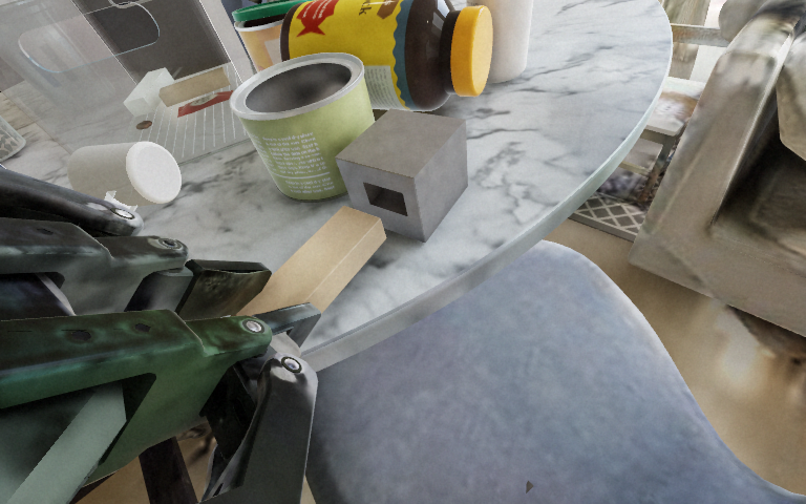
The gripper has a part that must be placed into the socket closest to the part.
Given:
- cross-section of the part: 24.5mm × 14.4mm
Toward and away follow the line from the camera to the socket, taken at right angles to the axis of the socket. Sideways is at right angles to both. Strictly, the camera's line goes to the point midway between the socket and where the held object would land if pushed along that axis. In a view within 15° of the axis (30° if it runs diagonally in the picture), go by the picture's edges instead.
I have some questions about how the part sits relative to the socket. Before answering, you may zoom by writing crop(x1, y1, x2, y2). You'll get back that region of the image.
crop(240, 150, 430, 340)
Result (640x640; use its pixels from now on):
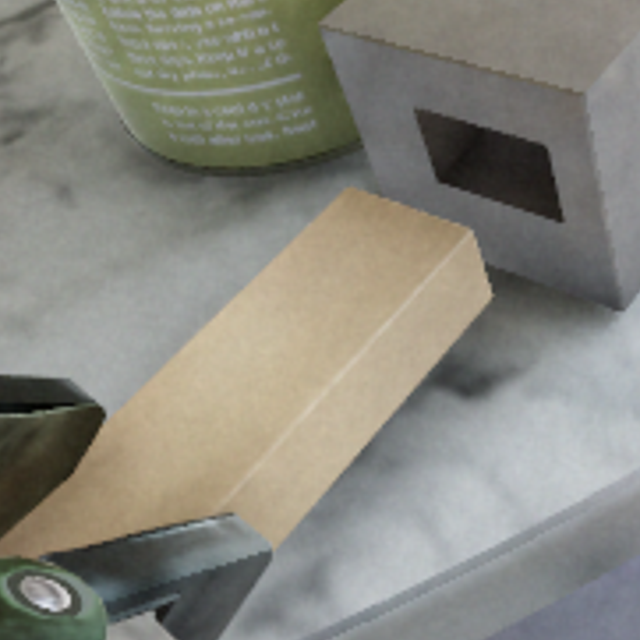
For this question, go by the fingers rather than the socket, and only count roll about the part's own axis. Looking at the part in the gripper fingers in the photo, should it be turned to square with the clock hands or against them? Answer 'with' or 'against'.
with
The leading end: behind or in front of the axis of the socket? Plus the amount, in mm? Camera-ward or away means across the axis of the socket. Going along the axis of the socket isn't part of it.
Behind, 1.8 mm
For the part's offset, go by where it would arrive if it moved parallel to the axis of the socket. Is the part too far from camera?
Yes
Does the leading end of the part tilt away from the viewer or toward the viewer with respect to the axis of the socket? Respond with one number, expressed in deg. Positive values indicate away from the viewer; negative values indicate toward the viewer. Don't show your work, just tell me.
0.4
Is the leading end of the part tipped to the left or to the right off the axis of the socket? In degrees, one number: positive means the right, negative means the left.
0.9
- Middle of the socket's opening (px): (488, 165)
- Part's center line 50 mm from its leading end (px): (189, 485)
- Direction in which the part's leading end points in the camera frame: [0.55, -0.68, 0.48]
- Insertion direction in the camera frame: [0.54, -0.70, 0.47]
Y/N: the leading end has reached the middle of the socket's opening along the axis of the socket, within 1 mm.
No
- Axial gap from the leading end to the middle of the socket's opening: 16.9 mm
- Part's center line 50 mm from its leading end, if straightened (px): (193, 489)
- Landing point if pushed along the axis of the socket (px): (485, 170)
